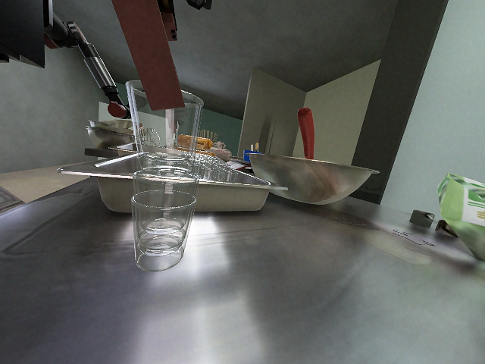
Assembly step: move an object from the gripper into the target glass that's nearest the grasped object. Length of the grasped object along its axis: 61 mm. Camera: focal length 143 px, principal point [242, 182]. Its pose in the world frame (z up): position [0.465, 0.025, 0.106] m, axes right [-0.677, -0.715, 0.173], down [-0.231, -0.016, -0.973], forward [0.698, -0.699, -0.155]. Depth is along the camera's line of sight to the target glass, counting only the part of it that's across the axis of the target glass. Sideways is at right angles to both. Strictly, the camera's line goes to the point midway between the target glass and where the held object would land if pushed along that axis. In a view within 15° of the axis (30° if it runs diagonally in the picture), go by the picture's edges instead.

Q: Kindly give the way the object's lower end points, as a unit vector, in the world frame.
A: [0.06, -0.11, -0.99]
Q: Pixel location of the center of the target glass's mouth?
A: [169, 175]
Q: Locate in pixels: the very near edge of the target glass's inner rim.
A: [168, 181]
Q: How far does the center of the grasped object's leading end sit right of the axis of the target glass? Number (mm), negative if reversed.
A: -1
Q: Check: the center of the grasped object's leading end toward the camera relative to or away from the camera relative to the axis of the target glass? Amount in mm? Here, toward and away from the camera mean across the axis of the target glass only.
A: Can't tell exactly from this view: somewhere between 12 mm toward and 9 mm away. I'd look again from closer, or from another side.
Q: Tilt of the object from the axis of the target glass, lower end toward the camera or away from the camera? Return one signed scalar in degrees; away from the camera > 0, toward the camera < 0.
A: 5
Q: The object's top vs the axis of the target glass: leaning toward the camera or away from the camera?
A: toward
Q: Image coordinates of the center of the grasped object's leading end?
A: [168, 170]
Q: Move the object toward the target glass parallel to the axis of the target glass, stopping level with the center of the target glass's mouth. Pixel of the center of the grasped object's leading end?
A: [168, 175]
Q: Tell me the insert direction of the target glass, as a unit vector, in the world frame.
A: [0.00, 0.00, -1.00]
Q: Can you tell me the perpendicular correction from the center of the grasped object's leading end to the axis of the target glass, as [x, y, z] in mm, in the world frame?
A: [-0.7, -0.3, 0.0]
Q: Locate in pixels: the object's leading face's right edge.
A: [192, 171]
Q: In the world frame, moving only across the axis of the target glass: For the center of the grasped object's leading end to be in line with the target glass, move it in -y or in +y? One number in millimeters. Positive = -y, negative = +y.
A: 0
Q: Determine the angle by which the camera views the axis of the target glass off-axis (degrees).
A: 80 deg
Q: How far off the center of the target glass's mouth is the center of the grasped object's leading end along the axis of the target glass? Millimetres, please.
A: 4 mm
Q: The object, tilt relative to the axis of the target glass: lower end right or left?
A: right
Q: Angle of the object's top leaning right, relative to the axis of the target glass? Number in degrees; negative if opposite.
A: -5
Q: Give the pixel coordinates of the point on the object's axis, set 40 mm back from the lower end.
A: [168, 122]
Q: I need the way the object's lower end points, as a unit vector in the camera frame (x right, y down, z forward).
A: [-0.13, 0.95, 0.28]
